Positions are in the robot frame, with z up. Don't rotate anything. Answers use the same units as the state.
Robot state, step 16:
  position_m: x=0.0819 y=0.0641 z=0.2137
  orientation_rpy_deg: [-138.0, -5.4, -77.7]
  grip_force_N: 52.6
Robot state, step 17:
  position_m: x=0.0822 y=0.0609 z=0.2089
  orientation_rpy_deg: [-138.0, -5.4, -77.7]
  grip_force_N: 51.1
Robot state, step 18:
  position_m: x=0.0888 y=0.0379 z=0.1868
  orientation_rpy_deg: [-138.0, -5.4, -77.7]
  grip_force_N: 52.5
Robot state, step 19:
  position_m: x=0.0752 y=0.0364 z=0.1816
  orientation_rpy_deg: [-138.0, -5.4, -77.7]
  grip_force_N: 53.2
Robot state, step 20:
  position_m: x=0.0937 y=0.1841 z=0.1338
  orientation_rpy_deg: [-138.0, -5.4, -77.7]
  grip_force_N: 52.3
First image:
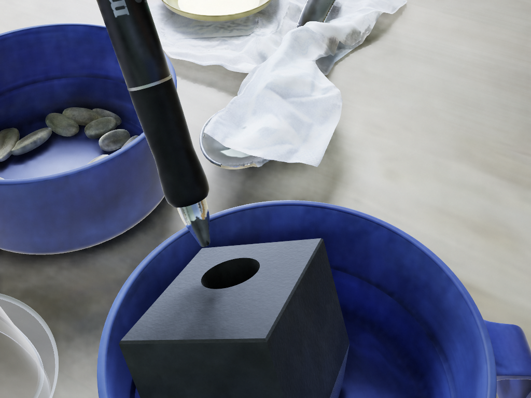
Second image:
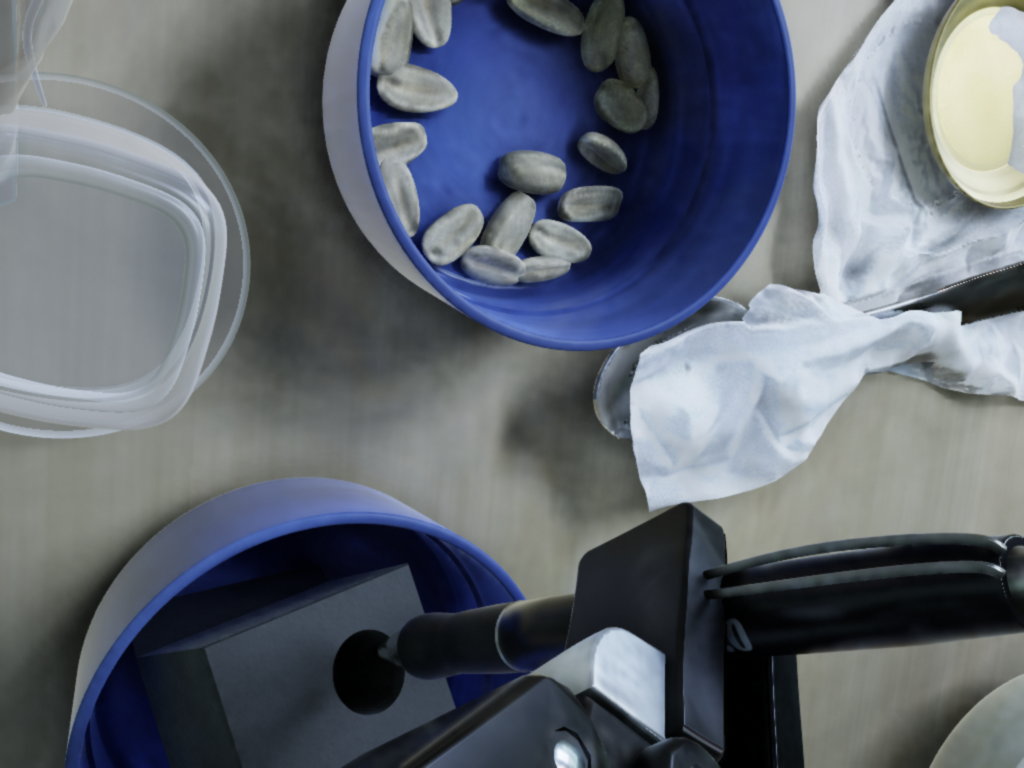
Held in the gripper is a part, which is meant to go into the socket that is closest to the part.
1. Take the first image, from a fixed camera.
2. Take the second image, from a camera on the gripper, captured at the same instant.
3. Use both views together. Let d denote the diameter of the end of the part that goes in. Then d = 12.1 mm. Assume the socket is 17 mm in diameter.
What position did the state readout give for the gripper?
x=0.0937 y=0.1841 z=0.1338
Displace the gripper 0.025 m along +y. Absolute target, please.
x=0.0937 y=0.2091 z=0.1338
